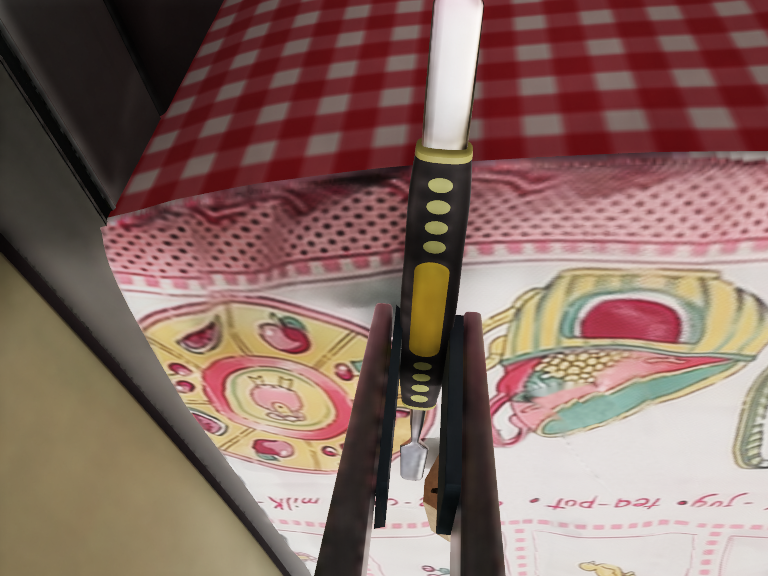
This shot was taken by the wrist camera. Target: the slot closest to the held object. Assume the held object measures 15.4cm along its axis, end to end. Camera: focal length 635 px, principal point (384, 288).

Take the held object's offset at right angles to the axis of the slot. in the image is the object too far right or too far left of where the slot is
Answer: too far left

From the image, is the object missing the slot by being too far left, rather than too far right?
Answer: Yes

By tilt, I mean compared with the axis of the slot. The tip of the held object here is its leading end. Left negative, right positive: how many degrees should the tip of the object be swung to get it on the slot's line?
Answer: 10°

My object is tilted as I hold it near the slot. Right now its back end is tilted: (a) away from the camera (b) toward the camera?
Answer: b

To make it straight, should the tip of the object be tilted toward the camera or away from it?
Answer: The tip should be tilted 3° toward the camera.
